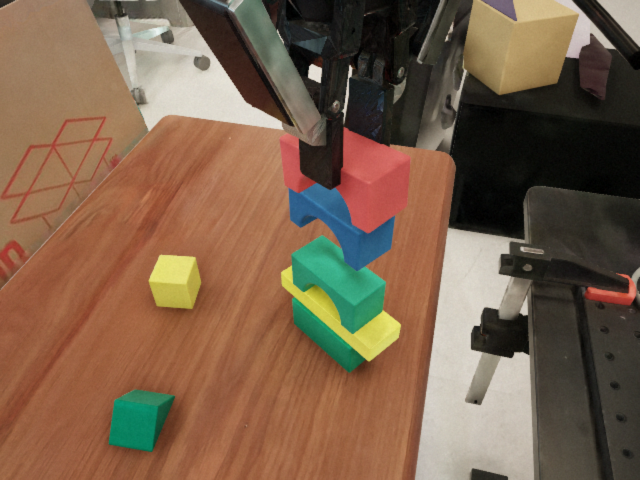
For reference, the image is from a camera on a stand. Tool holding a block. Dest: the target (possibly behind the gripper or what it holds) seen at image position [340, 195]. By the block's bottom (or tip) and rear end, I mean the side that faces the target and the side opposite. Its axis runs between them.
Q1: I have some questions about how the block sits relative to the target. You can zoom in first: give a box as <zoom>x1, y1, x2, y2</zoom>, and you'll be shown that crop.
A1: <zoom>240, 130, 450, 340</zoom>
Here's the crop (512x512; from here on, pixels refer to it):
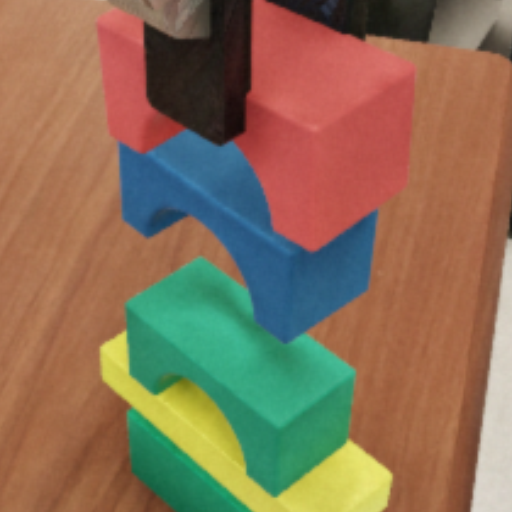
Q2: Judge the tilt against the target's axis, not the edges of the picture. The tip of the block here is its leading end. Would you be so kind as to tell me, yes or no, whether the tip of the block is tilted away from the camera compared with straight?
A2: No
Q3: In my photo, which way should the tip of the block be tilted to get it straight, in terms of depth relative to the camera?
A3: Away from the camera
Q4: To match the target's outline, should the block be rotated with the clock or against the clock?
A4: with
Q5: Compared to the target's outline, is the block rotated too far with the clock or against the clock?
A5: against
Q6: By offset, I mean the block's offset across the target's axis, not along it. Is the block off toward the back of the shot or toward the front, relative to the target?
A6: Toward the front
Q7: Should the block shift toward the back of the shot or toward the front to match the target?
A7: Toward the back
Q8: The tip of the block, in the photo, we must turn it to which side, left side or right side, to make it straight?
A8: left
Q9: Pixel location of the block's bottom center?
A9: (252, 161)
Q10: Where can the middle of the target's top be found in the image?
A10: (244, 160)
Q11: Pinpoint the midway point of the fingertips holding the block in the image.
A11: (257, 86)
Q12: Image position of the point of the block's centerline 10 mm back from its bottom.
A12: (252, 121)
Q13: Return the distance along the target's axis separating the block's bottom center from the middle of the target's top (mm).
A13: 17.7
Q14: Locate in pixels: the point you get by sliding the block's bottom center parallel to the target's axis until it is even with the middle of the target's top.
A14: (250, 224)
